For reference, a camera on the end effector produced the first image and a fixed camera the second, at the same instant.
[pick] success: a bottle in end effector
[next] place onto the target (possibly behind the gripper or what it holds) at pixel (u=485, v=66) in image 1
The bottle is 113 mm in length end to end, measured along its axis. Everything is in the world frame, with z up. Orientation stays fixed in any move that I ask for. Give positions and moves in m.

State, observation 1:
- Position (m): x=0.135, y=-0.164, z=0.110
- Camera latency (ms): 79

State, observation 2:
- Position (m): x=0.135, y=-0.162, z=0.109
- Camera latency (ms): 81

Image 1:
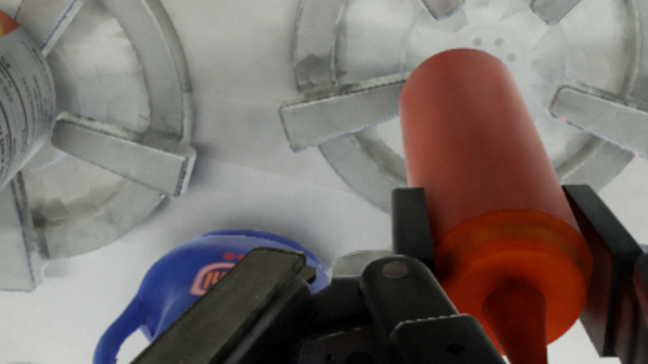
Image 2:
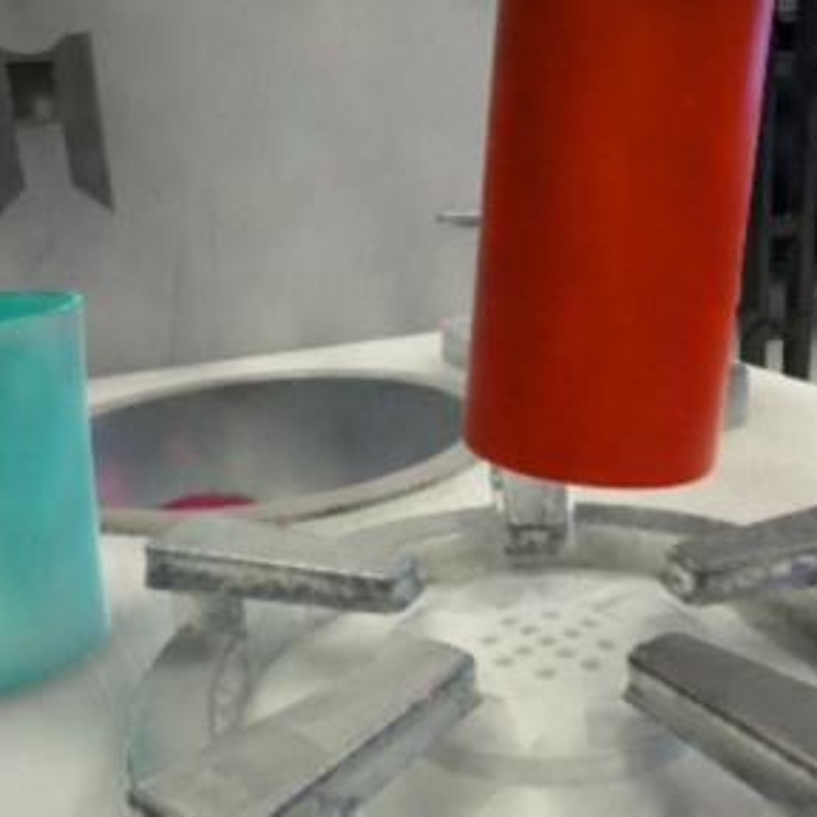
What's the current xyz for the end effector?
x=0.135, y=-0.162, z=0.109
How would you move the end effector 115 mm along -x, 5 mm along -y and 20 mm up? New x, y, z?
x=0.020, y=-0.167, z=0.129
